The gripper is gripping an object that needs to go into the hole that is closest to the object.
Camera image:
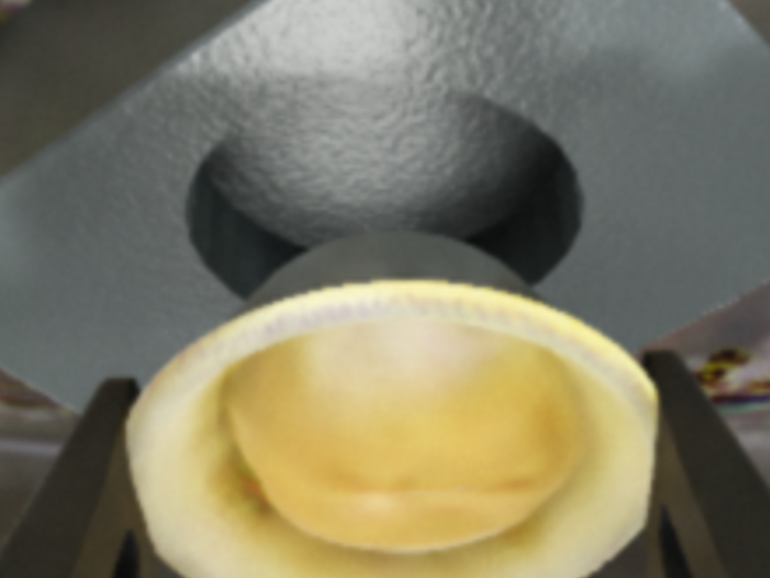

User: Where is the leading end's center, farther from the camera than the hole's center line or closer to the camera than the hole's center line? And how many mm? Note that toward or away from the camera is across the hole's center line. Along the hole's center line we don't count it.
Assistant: 0 mm
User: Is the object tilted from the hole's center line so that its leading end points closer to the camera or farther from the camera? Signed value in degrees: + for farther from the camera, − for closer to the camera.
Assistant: 9.1
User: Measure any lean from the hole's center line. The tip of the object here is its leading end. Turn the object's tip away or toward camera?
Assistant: toward
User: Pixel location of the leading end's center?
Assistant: (392, 338)
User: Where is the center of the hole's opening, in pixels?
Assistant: (384, 223)
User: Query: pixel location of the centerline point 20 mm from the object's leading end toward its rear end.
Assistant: (396, 477)
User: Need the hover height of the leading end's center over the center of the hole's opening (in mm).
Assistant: 17 mm
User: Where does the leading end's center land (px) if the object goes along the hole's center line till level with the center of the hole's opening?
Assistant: (389, 222)
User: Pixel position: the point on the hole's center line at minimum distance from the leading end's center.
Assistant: (386, 339)
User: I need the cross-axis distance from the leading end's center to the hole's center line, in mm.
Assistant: 1 mm
